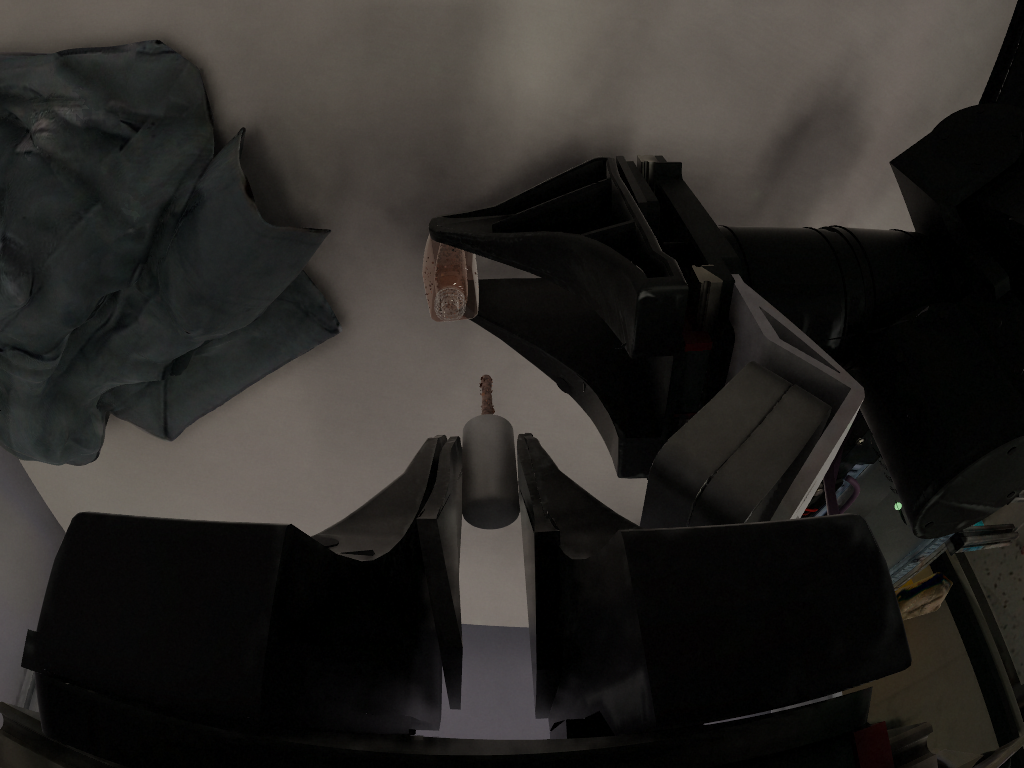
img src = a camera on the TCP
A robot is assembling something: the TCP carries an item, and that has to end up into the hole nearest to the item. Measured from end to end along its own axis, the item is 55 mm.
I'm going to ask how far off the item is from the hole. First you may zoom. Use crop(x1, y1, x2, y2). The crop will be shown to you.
crop(390, 250, 580, 440)
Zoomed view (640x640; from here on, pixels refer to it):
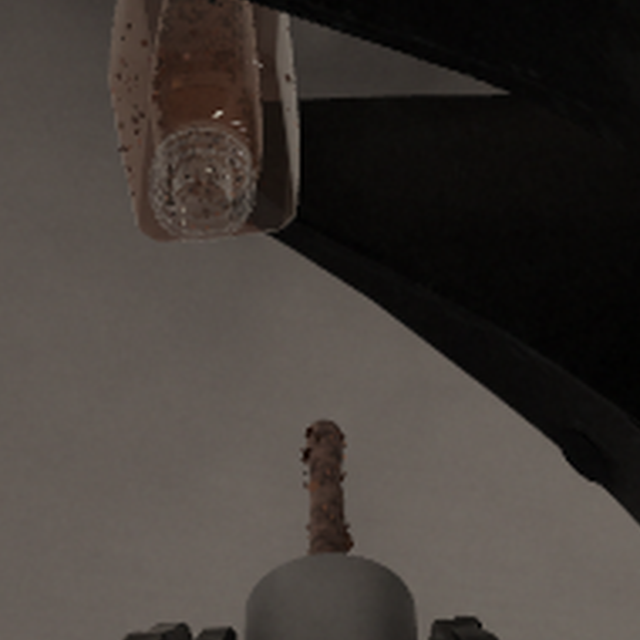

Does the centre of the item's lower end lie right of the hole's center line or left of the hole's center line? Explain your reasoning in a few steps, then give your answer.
Leading end at (323, 431), hole at (200, 205)
Gap along the axis ≈ 33.7 mm
Pushed straight in, it lands at (321, 232)
Its miss has a component of 122.0 px right
Scale that way ≈ 9.02 px/mm
Offset = 122.0 / 9.02 = 13.5 mm
=> Right

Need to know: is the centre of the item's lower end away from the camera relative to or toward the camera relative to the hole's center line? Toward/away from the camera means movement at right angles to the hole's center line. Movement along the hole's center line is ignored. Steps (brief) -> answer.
Leading end at (323, 431), hole at (200, 205)
Gap along the axis ≈ 33.7 mm
Pushed straight in, it lands at (321, 232)
Its miss has a component of 22.3 px away from the camera
Scale that way ≈ 7.45 px/mm
Offset = 22.3 / 7.45 = 3.0 mm
=> Away
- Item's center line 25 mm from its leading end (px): (329, 616)
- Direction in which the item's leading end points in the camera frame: [-0.06, -0.64, 0.76]
